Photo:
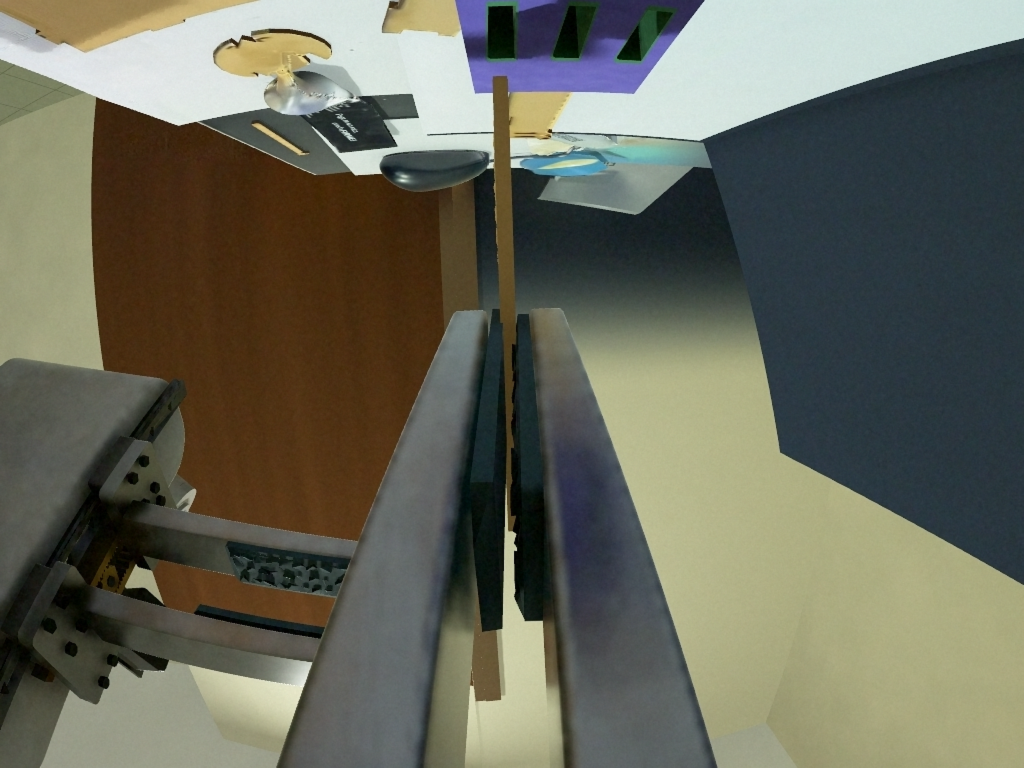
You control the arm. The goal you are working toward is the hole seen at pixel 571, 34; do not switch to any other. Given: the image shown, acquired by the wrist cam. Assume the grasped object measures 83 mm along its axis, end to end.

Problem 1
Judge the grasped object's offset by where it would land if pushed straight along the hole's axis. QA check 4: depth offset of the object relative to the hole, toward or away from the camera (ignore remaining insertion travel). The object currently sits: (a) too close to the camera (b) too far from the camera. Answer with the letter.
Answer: b

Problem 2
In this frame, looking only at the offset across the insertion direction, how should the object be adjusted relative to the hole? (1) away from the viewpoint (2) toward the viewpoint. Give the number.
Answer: 2

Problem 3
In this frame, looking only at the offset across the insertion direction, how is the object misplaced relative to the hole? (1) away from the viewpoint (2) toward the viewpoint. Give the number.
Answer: 1

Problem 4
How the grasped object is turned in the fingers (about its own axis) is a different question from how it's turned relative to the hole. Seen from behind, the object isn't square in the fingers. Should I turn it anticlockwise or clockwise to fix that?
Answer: anticlockwise

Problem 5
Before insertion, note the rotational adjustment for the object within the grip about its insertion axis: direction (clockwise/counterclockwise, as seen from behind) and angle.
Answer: Counterclockwise, 2°

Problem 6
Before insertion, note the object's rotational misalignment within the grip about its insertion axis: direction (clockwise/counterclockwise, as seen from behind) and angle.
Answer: Clockwise, 2°

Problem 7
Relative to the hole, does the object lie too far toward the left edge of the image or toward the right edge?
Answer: It lies too far toward the left edge.

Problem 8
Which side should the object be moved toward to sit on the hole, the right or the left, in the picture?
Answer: right
